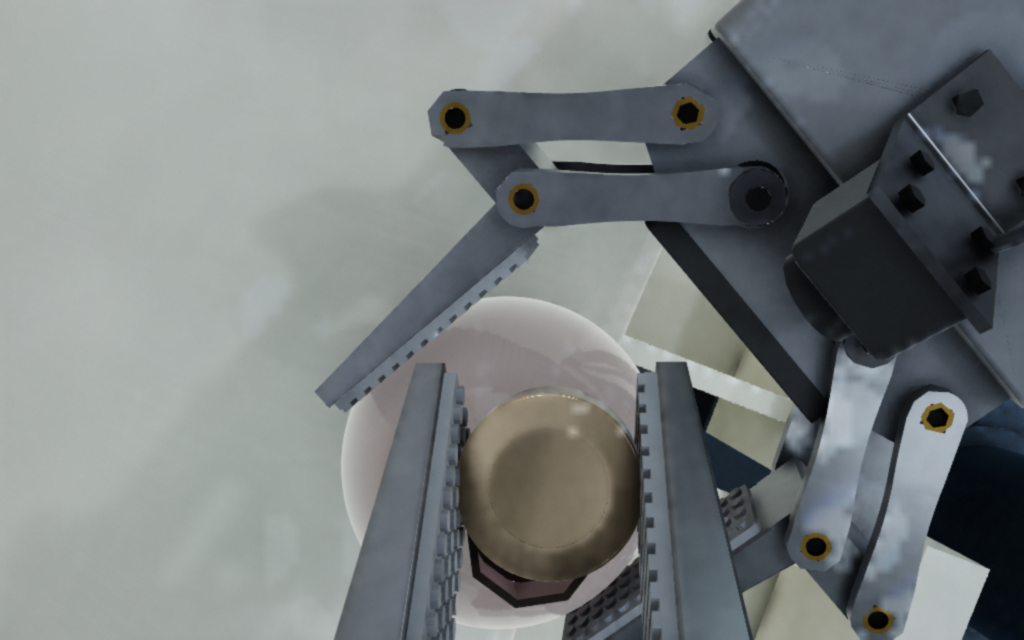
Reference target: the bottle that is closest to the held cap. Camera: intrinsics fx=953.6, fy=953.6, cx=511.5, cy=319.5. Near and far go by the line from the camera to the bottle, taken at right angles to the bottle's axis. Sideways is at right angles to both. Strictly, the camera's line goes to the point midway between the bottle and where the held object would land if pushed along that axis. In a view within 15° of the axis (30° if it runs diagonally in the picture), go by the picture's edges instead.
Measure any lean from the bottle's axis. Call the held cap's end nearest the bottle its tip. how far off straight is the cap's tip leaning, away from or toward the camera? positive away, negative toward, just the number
+6.4°
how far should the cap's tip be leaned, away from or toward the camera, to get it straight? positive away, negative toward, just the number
-6.4°
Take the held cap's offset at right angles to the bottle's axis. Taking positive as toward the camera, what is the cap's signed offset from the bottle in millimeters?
+9.9 mm
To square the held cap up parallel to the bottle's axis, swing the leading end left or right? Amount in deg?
left, 7.6°
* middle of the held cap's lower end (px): [552, 472]
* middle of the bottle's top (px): [534, 540]
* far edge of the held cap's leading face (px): [589, 552]
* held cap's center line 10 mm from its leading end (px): [550, 482]
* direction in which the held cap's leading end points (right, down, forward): [0.08, 0.00, 1.00]
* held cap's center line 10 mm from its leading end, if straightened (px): [560, 485]
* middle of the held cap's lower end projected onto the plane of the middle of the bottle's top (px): [550, 469]
